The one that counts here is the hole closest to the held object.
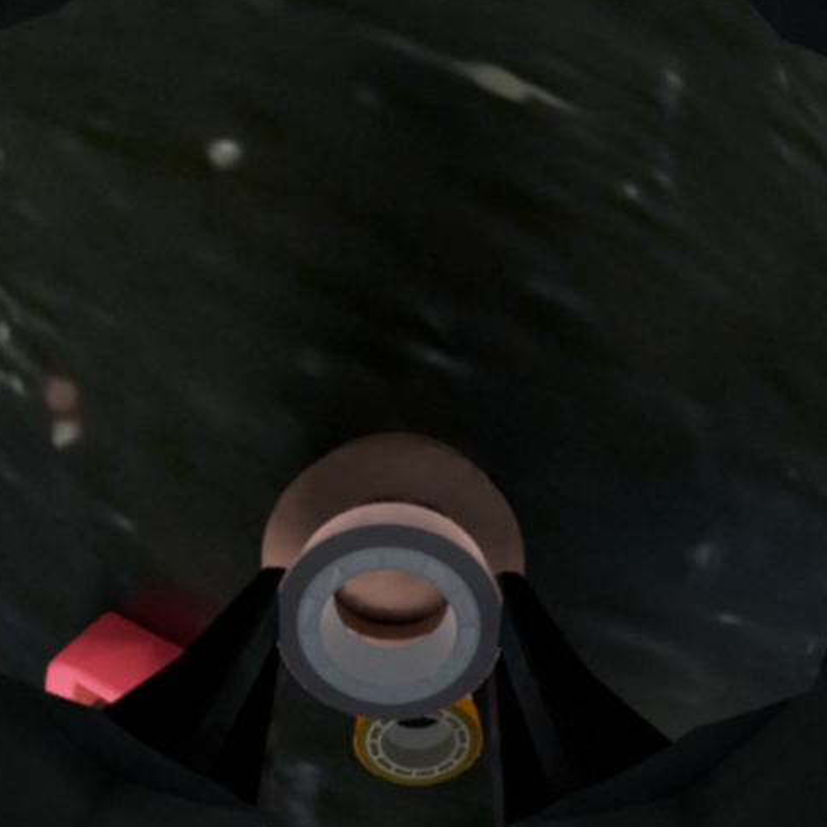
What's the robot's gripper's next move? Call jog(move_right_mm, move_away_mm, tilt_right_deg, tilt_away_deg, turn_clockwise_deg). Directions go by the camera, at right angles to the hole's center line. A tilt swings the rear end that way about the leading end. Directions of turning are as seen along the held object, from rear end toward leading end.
jog(-0.5, 6.1, 0, 0, 0)
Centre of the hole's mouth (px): (391, 571)
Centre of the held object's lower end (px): (391, 597)
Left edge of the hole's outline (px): (312, 562)
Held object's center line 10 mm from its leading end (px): (389, 616)
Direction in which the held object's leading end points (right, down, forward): [0.02, 0.11, 0.99]
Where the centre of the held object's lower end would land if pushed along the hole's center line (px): (395, 552)
